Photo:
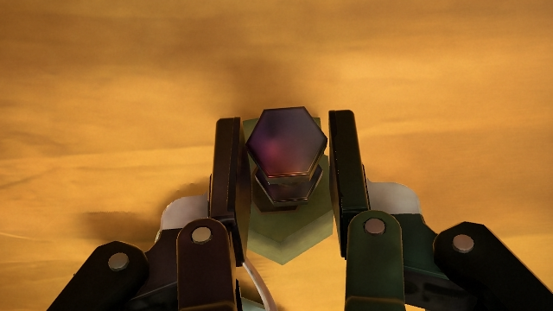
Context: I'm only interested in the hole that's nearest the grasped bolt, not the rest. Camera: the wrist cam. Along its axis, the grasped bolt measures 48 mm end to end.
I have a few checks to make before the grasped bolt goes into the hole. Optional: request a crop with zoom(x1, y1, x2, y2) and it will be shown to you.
zoom(170, 40, 390, 260)
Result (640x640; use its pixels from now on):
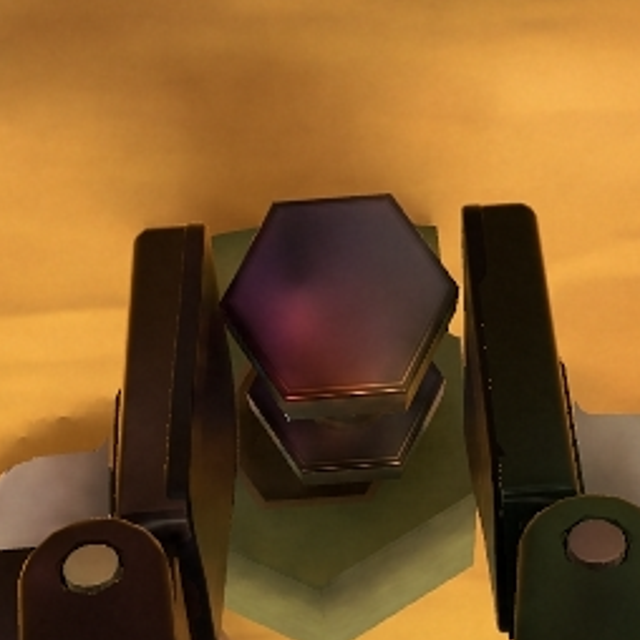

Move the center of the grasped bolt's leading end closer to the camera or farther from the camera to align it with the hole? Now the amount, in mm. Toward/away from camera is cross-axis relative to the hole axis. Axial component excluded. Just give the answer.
Closer, 0.4 mm

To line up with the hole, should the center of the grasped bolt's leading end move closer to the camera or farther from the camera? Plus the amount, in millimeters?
Closer, 0.4 mm

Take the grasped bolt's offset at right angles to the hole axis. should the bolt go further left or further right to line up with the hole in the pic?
further left

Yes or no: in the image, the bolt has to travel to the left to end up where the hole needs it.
Yes

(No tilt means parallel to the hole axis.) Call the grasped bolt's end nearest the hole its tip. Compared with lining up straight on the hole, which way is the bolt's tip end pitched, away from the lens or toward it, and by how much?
Away from the lens, 17.6°

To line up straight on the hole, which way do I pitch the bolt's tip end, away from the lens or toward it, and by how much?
Toward the lens, 17.6°

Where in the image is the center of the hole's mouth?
(311, 422)

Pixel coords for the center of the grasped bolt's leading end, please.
(347, 403)

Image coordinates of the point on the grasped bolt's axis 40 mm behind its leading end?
(340, 316)

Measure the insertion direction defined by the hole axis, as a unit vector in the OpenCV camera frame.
[0.05, 0.53, 0.85]

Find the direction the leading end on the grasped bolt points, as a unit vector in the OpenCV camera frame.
[0.04, 0.25, 0.97]

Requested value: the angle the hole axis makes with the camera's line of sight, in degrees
29.5 degrees

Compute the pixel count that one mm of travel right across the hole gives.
8.3

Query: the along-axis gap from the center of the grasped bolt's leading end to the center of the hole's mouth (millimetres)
3.3 mm

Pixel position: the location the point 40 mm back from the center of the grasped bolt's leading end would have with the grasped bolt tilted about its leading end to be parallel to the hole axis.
(333, 205)

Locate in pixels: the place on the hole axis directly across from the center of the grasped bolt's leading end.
(309, 409)

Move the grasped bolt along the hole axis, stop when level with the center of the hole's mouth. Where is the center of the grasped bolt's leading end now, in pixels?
(348, 416)
